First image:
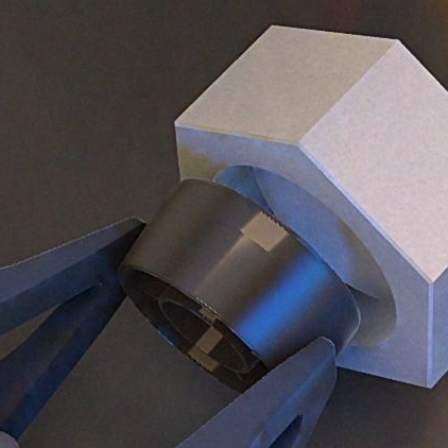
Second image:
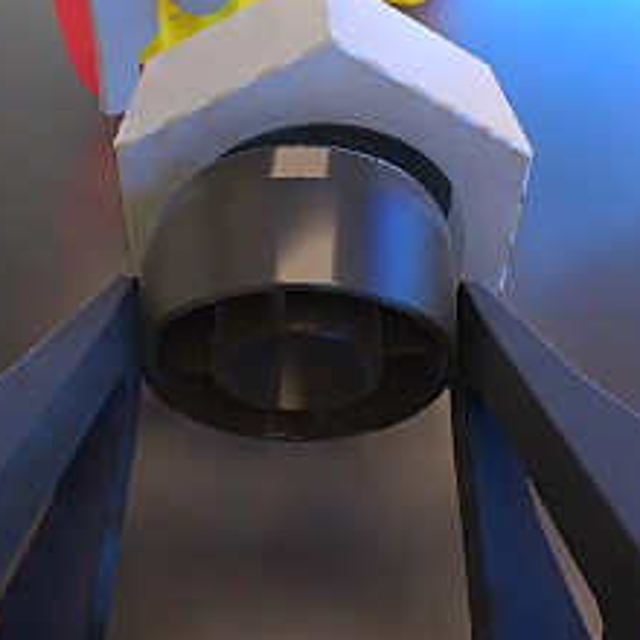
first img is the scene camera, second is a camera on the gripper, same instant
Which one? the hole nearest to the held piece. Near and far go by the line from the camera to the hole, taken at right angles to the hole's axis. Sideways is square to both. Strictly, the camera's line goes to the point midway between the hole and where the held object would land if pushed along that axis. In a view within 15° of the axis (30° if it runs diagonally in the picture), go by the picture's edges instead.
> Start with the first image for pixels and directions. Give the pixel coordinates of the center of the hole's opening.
[301, 257]

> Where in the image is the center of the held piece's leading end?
[271, 253]

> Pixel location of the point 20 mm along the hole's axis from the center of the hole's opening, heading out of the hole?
[240, 321]

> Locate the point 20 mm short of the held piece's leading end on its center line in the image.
[210, 326]

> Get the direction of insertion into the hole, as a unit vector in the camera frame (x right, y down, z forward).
[0.63, -0.67, 0.38]

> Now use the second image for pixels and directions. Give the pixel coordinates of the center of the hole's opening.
[320, 250]

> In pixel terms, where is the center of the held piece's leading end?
[298, 250]

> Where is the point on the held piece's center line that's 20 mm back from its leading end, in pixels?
[297, 359]

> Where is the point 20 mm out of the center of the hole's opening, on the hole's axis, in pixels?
[323, 337]

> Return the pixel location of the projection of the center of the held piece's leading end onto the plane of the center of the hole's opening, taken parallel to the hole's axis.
[298, 230]

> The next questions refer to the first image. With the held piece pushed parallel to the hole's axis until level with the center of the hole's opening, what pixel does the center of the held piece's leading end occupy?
[287, 236]

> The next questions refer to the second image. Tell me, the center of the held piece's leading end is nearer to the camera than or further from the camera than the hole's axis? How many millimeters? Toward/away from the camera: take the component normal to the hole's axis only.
Nearer, 4.3 mm

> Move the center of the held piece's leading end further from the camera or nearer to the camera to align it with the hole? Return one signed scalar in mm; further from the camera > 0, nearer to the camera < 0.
4.3

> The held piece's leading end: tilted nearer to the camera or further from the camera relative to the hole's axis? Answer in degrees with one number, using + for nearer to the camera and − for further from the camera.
10.9

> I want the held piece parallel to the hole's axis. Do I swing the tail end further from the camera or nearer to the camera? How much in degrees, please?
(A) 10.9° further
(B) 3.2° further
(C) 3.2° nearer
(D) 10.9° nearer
D

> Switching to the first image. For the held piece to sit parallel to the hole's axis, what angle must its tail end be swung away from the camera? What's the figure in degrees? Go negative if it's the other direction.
-10.1

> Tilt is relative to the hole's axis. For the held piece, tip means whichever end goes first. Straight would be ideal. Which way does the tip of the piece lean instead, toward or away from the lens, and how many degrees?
Toward the lens, 10.1°
